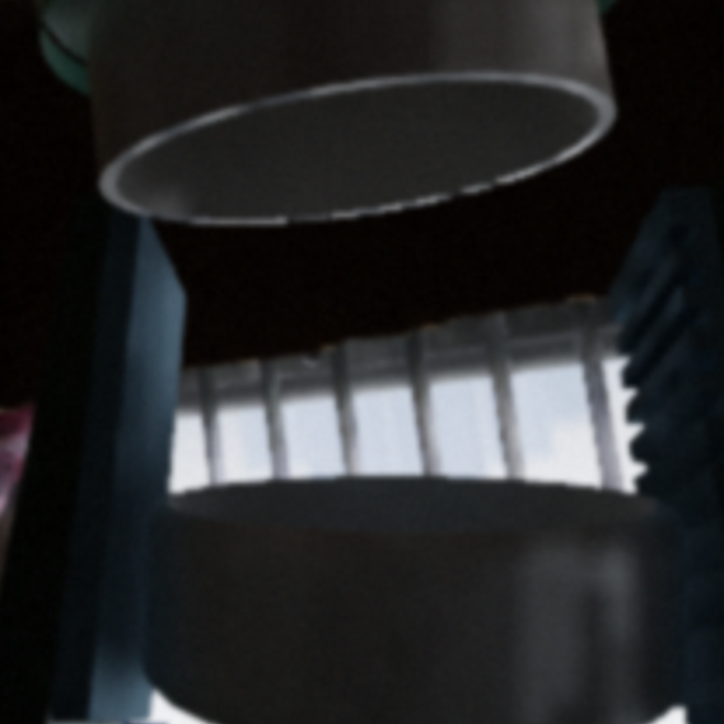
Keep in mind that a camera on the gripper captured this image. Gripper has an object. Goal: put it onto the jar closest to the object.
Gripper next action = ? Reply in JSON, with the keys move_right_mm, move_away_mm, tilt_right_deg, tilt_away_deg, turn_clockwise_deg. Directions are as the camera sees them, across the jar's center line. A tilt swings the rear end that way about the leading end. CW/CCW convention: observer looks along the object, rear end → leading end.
{"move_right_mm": -0.3, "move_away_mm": -16.5, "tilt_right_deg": 7, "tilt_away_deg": 0, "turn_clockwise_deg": 0}
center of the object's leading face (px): (406, 496)
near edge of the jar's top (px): (344, 83)
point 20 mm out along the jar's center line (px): (389, 400)
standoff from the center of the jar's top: 29.5 mm
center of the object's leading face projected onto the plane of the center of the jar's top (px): (364, 204)
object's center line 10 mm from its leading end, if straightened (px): (421, 602)
